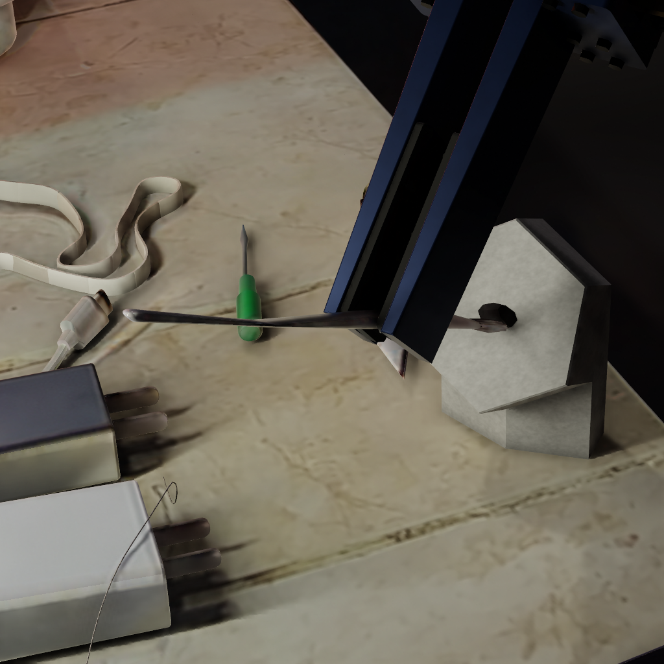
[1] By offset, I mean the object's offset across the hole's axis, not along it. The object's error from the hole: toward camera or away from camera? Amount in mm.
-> Toward camera, 0.8 mm.
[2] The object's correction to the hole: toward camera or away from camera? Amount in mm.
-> Away from camera, 0.8 mm.
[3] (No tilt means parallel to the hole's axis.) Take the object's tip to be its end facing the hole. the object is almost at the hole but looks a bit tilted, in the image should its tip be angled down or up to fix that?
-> its tip should be angled up.
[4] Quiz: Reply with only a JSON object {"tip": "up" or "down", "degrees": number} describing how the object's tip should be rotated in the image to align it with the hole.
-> {"tip": "up", "degrees": 3}
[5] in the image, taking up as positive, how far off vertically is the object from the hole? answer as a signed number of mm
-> -2.5 mm
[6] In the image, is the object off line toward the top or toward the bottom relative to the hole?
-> Toward the bottom
